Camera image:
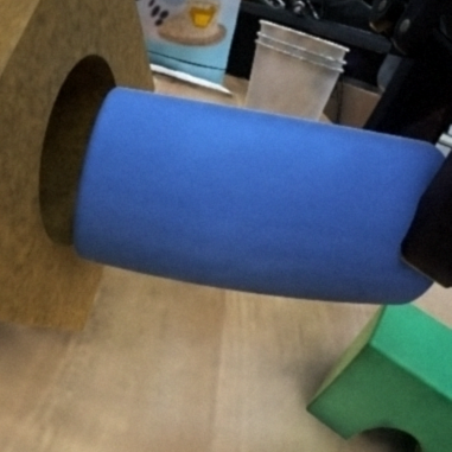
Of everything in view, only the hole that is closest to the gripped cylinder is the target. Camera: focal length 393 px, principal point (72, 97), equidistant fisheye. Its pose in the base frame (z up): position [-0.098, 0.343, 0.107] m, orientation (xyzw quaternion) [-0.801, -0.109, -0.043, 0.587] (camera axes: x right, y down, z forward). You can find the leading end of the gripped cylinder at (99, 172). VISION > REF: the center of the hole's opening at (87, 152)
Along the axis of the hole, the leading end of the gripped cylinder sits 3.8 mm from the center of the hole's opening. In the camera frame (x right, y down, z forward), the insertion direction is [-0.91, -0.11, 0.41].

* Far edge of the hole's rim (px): (114, 159)
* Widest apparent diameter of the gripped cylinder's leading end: 175 px
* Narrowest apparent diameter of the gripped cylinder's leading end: 32 px
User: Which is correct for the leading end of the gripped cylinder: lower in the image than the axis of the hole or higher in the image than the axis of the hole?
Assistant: Lower
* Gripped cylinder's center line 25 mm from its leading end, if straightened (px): (213, 192)
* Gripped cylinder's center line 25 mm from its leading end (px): (212, 194)
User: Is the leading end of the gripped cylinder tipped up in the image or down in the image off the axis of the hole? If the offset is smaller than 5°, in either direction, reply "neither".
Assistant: neither
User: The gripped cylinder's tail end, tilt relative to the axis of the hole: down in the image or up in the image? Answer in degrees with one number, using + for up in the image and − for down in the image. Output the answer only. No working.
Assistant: -1
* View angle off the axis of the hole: 69°
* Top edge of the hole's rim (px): (104, 58)
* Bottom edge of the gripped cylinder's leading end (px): (80, 256)
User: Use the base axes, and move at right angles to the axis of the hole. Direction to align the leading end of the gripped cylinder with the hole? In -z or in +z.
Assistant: +z
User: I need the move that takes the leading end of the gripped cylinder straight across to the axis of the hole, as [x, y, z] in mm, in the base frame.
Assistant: [0.0, 2.1, 3.4]
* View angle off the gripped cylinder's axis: 80°
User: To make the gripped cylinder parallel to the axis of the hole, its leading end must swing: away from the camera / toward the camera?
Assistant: Away
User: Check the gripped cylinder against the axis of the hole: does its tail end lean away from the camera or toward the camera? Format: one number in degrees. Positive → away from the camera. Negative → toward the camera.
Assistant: 9
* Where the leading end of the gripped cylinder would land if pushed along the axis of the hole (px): (83, 169)
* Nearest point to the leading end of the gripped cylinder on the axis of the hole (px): (103, 155)
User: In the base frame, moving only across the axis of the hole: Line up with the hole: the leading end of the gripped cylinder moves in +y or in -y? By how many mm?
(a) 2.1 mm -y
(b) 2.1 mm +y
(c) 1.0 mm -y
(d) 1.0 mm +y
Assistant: b
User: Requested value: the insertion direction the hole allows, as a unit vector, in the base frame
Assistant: [-0.93, 0.31, -0.20]
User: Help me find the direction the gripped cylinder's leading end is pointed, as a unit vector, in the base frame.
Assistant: [-0.97, 0.19, -0.12]
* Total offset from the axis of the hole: 4.0 mm
